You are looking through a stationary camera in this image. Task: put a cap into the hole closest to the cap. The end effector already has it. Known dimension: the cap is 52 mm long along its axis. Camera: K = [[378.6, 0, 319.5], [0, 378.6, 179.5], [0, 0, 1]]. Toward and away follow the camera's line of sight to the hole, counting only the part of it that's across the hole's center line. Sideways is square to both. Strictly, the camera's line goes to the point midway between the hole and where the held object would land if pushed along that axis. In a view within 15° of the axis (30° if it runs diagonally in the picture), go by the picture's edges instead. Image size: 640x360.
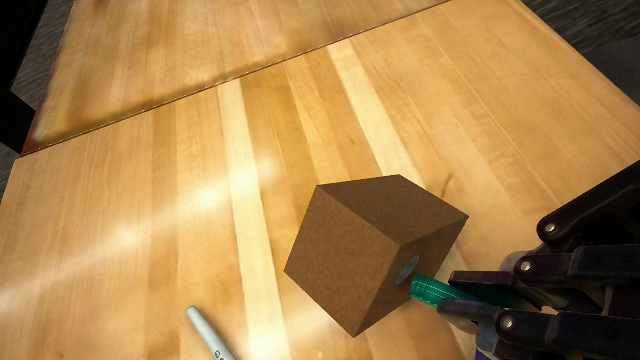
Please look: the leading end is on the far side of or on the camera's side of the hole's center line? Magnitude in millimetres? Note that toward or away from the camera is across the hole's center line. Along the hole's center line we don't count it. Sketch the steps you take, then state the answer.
Leading end at x=413, y=284, hole at x=407, y=270
Gap along the axis ≈ 4.6 mm
Pushed straight in, it lands at x=406, y=278
Its miss has a component of 4.1 px away from the camera
Scale that way ≈ 0.47 px/mm
Offset = 4.1 / 0.47 = 8.7 mm
Answer: far side, 8.7 mm
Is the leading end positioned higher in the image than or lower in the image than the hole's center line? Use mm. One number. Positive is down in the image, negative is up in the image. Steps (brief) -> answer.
Leading end at x=413, y=284, hole at x=407, y=270
Gap along the axis ≈ 4.6 mm
Pushed straight in, it lands at x=406, y=278
Its miss has a component of 7.8 px down in the image
Scale that way ≈ 1.91 px/mm
Offset = 7.8 / 1.91 = 4.1 mm
Answer: 4.1
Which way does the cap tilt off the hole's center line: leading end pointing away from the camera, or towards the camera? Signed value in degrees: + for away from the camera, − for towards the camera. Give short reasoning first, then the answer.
If it were straight, the cap would be seen about 78° from end-on
It's seen about 79° from end-on
Its rear end leans 79 - 78 = 1° away from the camera, so its leading end points towards the camera
Answer: -1
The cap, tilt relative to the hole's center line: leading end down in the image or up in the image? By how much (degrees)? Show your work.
Leading end at x=413, y=284
10 mm back along its center line: x=432, y=291
If it were straight, that would be at x=429, y=296
The difference has a component of 5.4 px up in the image
At about 1.95 px/mm, that's 5.4 / 1.95 = 2.8 mm
Its rear end leans asin(2.8 / 10) = 16° that way, so its leading end points down in the image
Answer: down, 16 degrees
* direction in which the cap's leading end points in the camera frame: [-0.84, -0.26, 0.48]
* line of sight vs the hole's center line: 76 degrees
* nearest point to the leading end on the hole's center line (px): x=415, y=275
